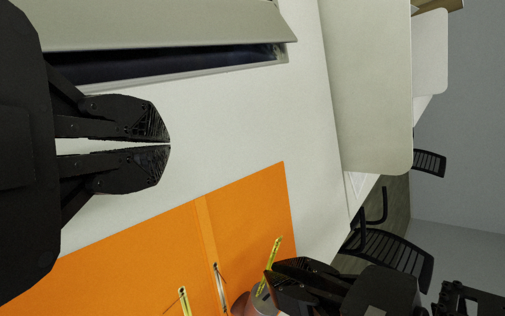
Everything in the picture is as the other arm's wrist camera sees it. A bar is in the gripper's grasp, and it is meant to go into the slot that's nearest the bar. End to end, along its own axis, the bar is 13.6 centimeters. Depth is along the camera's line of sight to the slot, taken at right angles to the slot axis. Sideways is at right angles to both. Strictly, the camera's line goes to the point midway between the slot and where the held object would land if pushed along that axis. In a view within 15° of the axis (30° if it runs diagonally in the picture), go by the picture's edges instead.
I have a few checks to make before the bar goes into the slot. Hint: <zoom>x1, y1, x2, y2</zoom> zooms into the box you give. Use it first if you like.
<zoom>220, 216, 320, 316</zoom>
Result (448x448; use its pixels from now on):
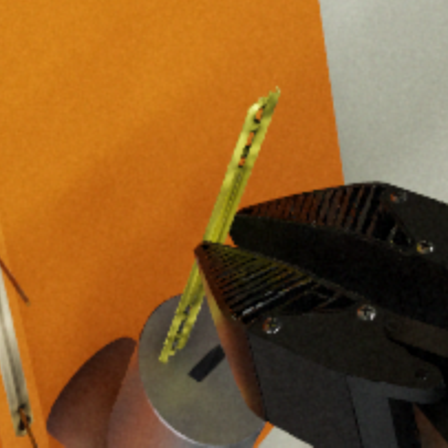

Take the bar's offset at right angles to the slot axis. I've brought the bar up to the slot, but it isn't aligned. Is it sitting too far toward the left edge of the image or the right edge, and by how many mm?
The left edge, 12 mm

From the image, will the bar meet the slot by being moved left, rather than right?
No

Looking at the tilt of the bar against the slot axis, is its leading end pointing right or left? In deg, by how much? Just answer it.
right, 1°

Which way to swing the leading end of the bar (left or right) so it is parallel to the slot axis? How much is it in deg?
left, 1°

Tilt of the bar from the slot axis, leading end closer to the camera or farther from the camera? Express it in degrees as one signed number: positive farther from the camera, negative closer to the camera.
-1

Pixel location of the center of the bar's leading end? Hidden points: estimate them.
(173,353)

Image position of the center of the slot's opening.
(207,363)

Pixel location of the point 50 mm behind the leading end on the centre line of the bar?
(203,271)

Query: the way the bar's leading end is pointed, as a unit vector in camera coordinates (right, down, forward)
[-0.19, 0.85, 0.48]

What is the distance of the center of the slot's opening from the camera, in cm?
40.7 cm

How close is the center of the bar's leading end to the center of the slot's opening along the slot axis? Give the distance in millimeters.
1 mm

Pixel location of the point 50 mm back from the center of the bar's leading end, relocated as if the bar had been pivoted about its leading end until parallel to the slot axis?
(204,275)

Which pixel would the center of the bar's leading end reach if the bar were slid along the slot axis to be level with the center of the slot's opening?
(172,354)

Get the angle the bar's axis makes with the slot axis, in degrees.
1°
